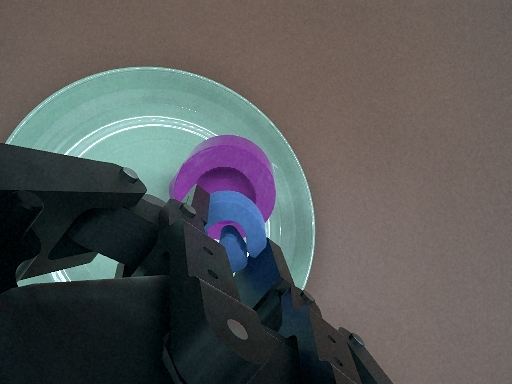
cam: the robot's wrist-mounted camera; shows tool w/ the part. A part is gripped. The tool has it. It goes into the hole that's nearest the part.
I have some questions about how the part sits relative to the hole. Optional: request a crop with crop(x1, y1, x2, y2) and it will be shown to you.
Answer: crop(120, 130, 300, 310)
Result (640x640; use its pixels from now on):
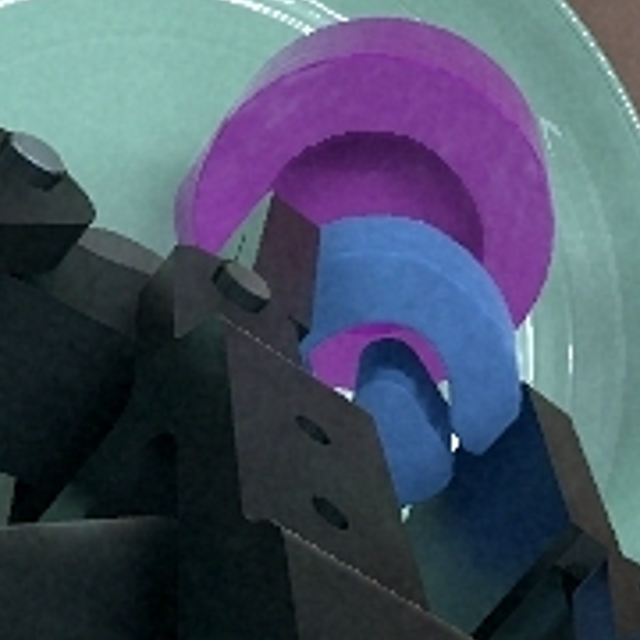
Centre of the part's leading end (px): (380, 337)
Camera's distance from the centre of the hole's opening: 21.0 cm
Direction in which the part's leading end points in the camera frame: [-0.01, -0.34, 0.94]
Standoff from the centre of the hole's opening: 47 mm
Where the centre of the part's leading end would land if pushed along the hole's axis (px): (399, 204)
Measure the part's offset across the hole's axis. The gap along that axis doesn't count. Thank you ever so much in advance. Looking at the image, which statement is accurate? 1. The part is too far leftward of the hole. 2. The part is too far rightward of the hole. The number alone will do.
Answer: 2
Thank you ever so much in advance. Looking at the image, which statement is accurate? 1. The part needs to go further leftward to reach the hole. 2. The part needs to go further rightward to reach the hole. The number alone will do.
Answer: 1
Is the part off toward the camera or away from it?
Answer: toward
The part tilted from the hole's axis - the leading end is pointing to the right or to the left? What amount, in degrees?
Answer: 0°
